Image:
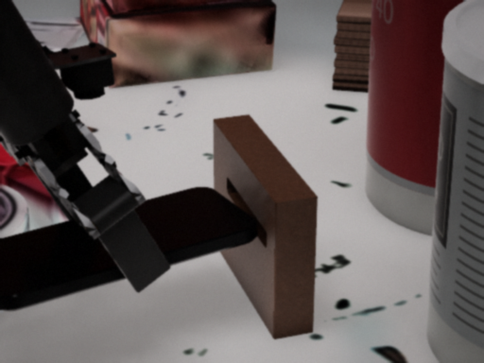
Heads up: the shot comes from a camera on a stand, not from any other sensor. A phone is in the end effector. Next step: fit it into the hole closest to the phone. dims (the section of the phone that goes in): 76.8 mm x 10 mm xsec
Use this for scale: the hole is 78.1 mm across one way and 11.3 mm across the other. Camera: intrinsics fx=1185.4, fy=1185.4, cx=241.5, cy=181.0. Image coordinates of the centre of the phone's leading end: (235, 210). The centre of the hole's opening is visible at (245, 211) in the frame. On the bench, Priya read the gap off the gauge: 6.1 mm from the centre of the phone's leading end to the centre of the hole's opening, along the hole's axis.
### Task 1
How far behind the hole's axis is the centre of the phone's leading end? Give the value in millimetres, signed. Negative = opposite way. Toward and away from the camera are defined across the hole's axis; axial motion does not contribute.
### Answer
0.9
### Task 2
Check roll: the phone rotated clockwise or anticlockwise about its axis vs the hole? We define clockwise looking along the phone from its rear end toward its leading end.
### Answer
Anticlockwise
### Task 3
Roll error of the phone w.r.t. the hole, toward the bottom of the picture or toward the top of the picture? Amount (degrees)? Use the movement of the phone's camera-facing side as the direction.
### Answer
Up, 5.4°
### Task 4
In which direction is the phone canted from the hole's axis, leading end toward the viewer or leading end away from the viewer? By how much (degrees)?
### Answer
Away, 6.9°
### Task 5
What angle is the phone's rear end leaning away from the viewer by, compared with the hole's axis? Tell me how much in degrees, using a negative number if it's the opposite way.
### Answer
-6.9
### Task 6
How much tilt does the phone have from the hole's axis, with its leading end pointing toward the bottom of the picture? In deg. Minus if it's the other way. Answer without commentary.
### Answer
-6.3
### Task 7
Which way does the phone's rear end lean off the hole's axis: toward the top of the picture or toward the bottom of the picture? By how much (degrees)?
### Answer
Down, 6.3°
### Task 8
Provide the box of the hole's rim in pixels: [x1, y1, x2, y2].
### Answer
[226, 176, 267, 250]
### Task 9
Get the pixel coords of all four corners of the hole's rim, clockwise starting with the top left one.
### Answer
(226, 176), (267, 232), (266, 250), (226, 192)
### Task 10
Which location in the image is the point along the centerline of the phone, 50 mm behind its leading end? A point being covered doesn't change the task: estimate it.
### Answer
(160, 230)
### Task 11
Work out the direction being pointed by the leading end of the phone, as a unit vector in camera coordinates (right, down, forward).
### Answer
[0.89, -0.24, 0.39]
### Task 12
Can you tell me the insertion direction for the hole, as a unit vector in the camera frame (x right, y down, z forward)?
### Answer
[0.95, -0.14, 0.28]
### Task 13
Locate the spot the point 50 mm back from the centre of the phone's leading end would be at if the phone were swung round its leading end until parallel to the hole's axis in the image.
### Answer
(155, 222)
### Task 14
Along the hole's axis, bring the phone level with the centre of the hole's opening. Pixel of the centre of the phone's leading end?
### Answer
(245, 208)
